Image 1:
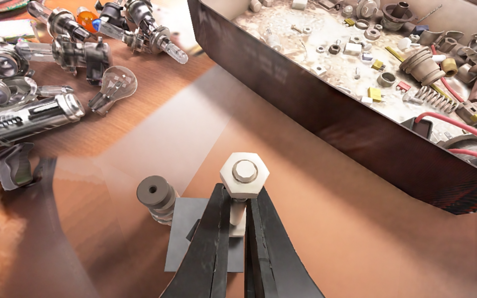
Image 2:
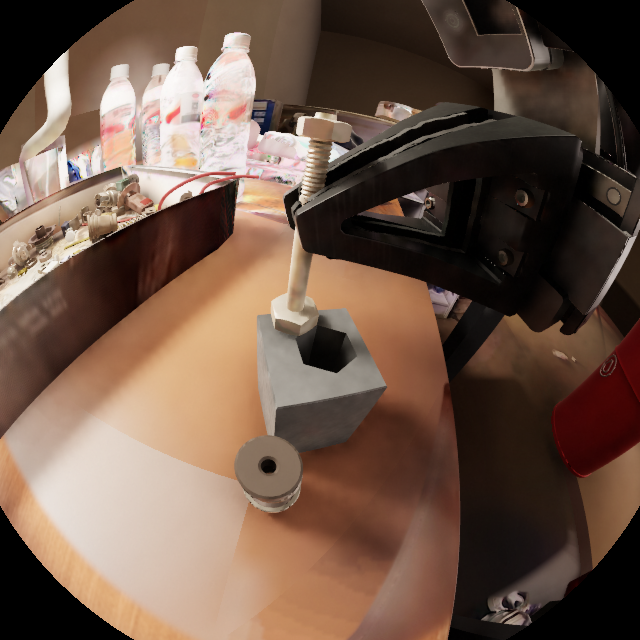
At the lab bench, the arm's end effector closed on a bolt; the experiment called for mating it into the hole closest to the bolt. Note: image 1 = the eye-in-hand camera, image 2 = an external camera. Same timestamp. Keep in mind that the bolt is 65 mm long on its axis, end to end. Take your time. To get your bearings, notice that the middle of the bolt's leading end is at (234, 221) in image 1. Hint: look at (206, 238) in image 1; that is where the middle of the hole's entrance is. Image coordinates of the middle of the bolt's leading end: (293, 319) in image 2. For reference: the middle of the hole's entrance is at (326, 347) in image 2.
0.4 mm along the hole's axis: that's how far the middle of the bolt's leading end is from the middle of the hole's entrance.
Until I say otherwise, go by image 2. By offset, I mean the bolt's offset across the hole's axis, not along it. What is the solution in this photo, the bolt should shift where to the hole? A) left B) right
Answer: B
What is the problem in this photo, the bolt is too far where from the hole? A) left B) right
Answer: A
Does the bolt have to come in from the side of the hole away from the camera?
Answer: Yes
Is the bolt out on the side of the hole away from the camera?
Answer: Yes
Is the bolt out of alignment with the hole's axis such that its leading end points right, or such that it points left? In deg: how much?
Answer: 0 degrees
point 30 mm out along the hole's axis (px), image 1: (200, 227)
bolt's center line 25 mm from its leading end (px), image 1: (237, 209)
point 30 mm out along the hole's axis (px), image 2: (349, 270)
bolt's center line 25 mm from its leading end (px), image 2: (301, 257)
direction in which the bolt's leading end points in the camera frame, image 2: [-0.17, 0.72, 0.68]
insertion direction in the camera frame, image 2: [-0.17, 0.72, 0.68]
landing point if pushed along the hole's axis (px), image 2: (293, 320)
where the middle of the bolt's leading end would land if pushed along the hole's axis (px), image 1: (234, 221)
